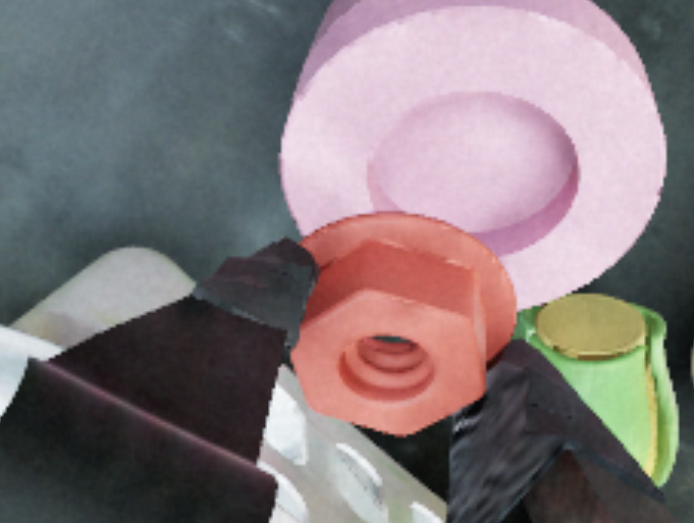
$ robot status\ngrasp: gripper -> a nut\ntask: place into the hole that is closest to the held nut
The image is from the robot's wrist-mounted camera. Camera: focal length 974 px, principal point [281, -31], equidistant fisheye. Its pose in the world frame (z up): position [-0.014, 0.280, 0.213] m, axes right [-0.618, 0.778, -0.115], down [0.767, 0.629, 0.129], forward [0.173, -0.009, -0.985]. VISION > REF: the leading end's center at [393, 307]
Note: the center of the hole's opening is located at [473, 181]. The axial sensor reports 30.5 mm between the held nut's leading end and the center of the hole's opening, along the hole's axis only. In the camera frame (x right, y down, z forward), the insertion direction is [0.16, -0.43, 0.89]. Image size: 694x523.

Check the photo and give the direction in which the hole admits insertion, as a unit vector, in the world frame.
[-0.27, -0.15, -0.95]

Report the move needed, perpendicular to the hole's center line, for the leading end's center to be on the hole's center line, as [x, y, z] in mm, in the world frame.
[-6.7, 9.1, 0.4]

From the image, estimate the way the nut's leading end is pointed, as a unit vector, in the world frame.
[-0.22, -0.11, -0.97]

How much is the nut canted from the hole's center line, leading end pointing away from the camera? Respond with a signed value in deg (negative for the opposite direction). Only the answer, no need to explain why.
+3.9

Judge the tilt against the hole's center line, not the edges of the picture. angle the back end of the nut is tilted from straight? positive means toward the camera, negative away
+3.9°

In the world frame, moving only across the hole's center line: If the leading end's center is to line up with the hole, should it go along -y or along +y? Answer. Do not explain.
+y

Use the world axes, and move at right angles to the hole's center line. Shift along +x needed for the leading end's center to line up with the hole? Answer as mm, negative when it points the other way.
-6.7

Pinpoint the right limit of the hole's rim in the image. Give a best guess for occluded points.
[579, 182]

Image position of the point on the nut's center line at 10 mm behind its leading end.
[387, 355]

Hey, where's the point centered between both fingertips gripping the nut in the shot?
[386, 320]

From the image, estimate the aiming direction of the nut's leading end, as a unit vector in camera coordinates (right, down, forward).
[0.16, -0.37, 0.92]

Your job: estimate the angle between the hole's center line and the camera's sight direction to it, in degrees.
37.7°

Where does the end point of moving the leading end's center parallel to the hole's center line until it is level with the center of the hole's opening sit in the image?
[405, 176]

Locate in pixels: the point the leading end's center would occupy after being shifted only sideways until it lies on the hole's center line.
[473, 312]
